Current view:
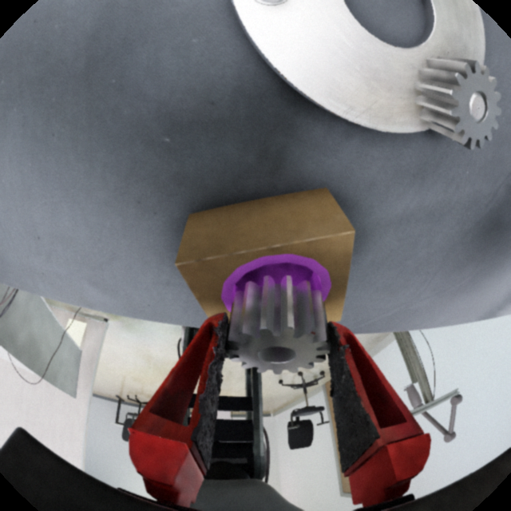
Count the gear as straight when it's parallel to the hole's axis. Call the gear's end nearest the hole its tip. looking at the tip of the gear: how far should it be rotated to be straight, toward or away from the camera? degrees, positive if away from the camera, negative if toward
-4°
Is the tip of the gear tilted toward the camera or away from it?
away
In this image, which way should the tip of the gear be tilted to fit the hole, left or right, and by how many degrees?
Left, 7 degrees
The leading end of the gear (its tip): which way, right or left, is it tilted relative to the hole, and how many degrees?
Right, 7°
